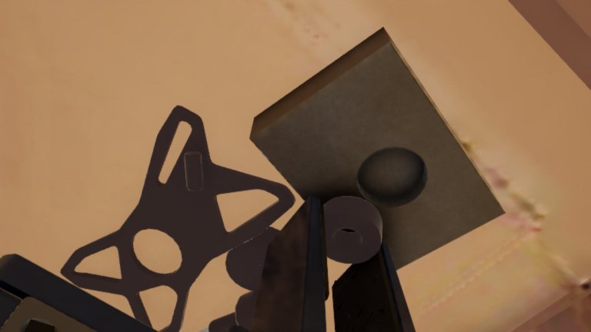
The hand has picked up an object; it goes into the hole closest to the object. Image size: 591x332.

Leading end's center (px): (349, 221)
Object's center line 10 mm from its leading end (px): (347, 240)
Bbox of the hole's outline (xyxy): [356, 146, 427, 207]
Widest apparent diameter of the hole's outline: 72 px
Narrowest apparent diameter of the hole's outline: 60 px
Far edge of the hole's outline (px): (396, 207)
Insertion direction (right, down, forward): [0.03, -0.49, 0.87]
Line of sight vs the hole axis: 31.9°
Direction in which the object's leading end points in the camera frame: [0.16, -0.57, 0.81]
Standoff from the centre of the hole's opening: 3.4 mm
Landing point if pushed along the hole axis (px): (348, 215)
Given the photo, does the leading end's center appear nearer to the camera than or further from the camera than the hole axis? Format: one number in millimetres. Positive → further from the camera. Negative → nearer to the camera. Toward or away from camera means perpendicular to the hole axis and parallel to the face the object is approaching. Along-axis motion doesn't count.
12.5
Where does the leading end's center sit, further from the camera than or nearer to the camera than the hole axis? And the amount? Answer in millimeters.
Further, 12.5 mm
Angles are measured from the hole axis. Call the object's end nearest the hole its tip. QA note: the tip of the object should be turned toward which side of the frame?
Left
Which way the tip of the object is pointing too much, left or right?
It points too much to the right.
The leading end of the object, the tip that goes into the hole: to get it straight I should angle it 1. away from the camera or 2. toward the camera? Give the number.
1
